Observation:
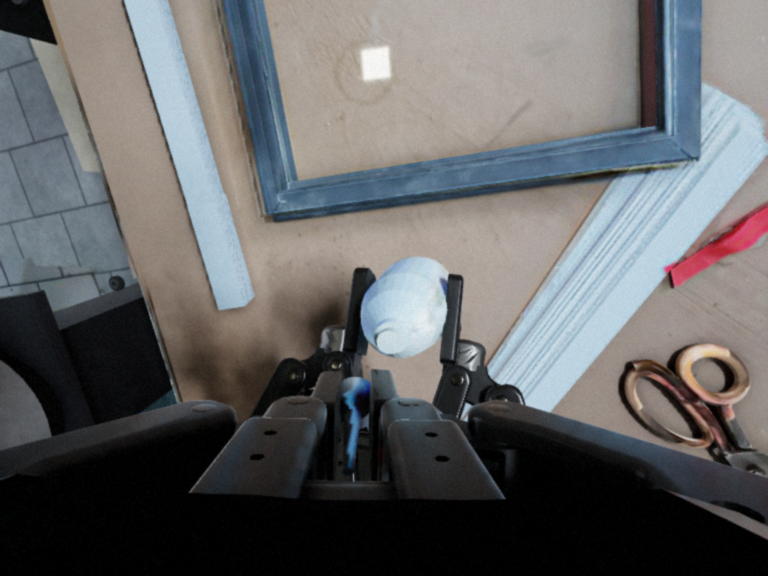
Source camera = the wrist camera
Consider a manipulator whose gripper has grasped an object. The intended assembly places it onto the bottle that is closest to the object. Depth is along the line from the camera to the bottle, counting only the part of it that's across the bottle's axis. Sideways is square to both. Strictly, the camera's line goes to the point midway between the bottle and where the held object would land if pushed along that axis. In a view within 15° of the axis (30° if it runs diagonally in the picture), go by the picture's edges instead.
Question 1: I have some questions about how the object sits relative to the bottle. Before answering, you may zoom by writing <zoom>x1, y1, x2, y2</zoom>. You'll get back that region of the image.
<zoom>220, 300, 460, 540</zoom>
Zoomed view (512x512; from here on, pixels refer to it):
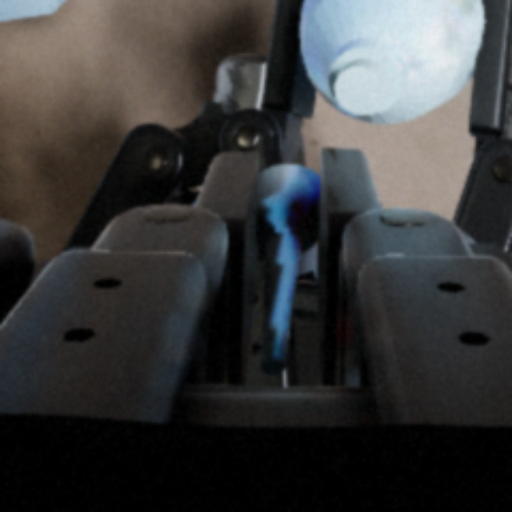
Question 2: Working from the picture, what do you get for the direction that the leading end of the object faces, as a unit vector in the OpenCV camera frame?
[0.01, -0.41, 0.91]
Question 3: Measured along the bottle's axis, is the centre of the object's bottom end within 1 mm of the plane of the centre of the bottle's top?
no
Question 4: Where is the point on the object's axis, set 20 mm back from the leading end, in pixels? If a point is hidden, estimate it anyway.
[278, 295]
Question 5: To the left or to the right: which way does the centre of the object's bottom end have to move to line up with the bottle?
right
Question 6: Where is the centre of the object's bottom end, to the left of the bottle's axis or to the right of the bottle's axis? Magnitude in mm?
left, 1.8 mm
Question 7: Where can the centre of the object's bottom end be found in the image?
[288, 200]
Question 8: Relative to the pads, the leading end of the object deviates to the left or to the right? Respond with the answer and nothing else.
right
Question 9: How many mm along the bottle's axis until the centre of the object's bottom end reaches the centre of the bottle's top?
24.9 mm
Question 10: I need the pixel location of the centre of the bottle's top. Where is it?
[359, 90]
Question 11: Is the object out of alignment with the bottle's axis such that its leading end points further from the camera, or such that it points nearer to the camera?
nearer
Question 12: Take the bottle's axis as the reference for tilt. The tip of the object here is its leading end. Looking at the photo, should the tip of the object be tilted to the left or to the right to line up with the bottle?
To the right.
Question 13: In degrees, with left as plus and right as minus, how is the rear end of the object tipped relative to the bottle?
-14°
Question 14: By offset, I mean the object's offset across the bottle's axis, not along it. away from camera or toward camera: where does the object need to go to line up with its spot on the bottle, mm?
toward camera, 9.7 mm
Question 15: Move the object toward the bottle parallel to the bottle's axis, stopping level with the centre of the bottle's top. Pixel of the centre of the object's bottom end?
[326, 130]
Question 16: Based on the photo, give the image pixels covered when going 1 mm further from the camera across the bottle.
5.3
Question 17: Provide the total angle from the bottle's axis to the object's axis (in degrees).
14°
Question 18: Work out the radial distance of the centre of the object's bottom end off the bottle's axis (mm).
9.9 mm
